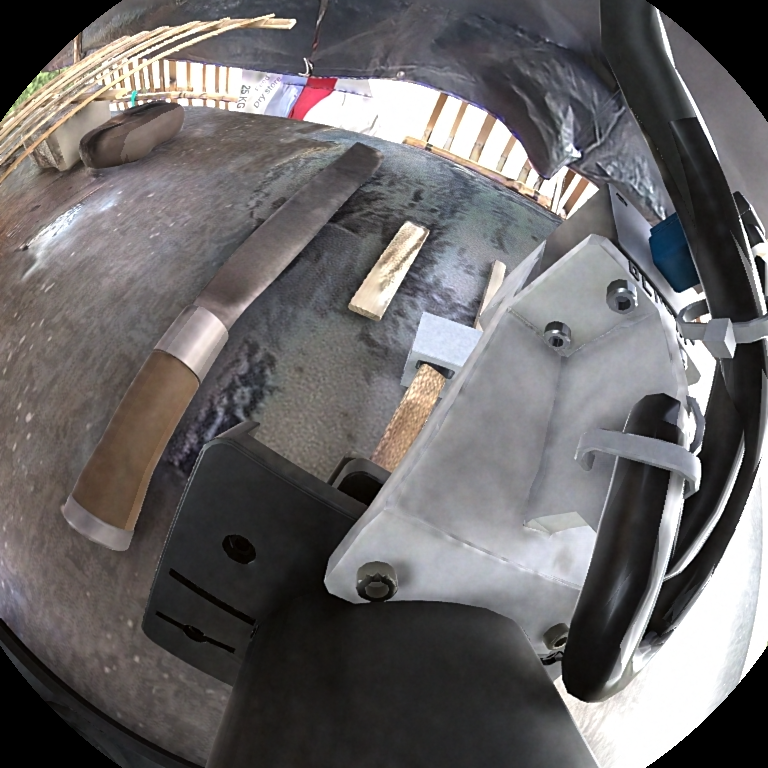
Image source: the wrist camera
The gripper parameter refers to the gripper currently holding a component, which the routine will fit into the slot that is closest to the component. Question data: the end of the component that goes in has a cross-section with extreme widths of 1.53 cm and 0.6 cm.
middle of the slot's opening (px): (435, 369)
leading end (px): (433, 372)
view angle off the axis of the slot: 57.0°
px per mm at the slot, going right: 1.9
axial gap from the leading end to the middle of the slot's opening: 2.0 mm
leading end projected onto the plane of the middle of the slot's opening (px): (434, 369)
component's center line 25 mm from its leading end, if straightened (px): (423, 414)
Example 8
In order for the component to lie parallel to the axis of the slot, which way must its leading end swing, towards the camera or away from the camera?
away
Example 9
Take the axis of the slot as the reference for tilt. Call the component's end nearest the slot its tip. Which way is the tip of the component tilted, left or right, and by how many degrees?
Right, 12.1 degrees
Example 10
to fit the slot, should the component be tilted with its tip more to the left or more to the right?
left
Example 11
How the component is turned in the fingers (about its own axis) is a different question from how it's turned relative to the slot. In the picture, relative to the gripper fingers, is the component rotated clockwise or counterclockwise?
It's rotated clockwise.
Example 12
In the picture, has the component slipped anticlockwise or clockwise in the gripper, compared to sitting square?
clockwise
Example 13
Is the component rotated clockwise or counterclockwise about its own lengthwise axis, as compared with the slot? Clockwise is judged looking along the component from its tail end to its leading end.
clockwise
